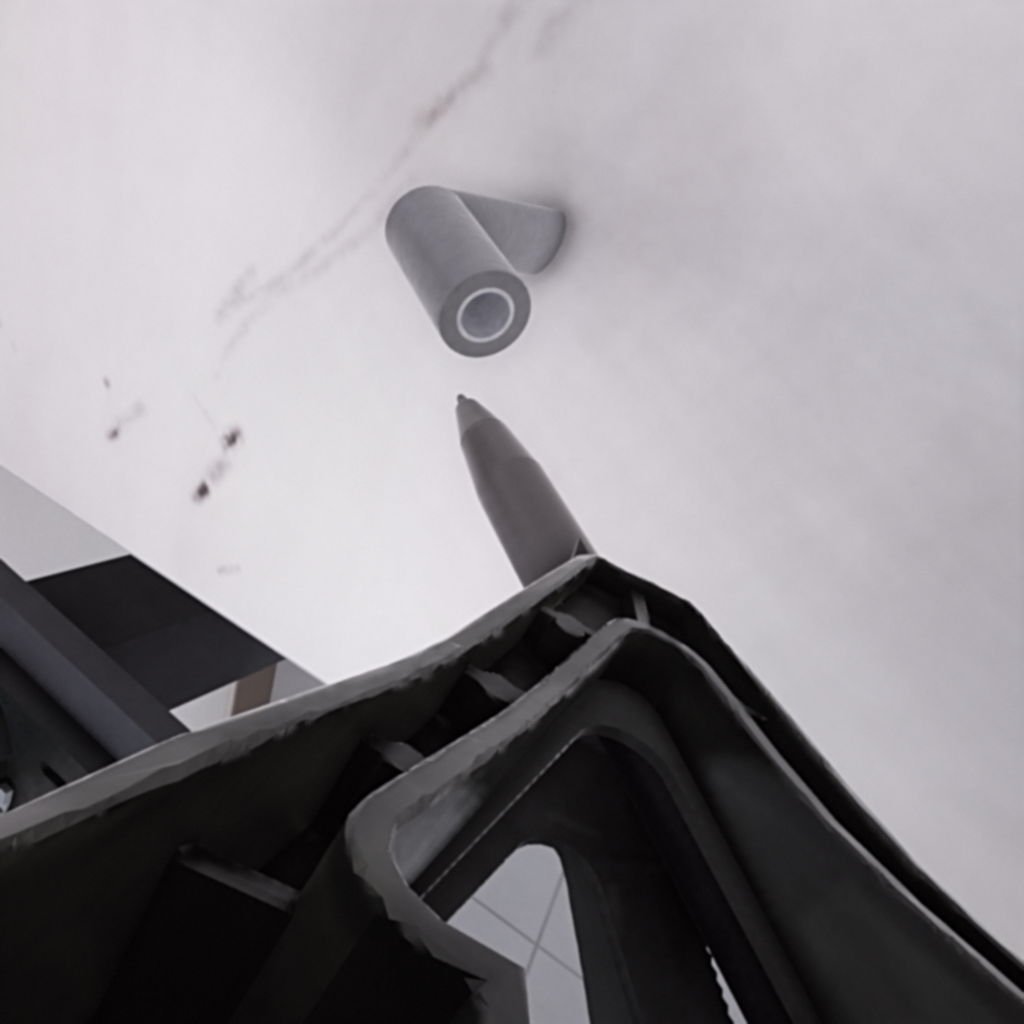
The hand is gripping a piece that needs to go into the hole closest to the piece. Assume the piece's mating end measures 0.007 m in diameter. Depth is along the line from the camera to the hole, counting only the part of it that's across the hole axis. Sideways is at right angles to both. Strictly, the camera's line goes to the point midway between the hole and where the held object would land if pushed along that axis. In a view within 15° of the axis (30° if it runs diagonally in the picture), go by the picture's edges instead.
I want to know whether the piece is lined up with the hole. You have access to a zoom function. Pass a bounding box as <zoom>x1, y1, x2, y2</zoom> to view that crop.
<zoom>240, 240, 610, 610</zoom>
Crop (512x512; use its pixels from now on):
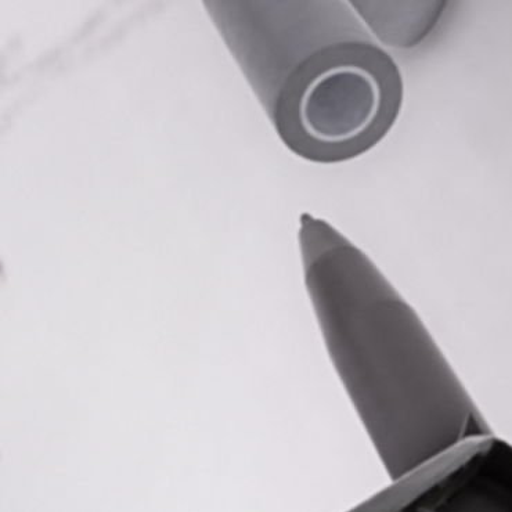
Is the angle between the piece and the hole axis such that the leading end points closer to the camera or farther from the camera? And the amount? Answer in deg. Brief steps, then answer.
If it were straight, the piece would be seen about 40° from end-on
It's seen about 36° from end-on
Its rear end leans 40 - 36 = 4° closer to the camera, so its leading end points farther from the camera
=> farther, 4°
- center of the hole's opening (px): (340, 104)
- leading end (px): (303, 215)
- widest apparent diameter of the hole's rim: 72 px
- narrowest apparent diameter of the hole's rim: 58 px
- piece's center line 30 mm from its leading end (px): (407, 395)
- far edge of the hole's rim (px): (354, 129)
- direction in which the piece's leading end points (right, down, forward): [-0.34, -0.61, 0.71]
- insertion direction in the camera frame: [-0.36, -0.65, 0.67]
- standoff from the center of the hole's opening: 15.7 mm
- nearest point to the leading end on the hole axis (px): (390, 180)
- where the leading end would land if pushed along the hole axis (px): (259, 137)
